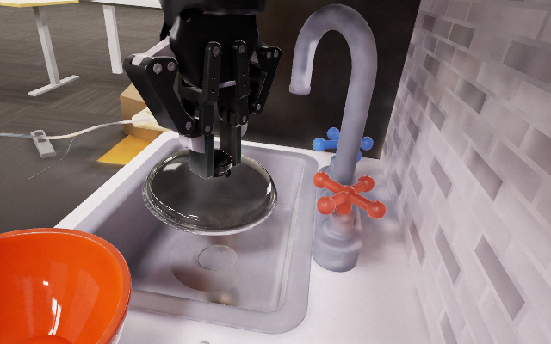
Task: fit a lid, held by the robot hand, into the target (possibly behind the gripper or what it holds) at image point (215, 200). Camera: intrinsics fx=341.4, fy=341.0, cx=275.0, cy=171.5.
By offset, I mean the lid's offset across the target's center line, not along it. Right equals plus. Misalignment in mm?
-3 mm
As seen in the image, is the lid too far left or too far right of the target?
Too far left
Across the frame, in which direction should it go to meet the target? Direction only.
right
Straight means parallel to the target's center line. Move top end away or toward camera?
away
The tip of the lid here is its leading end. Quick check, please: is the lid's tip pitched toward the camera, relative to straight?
No
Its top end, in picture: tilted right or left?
right
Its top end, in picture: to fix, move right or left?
left
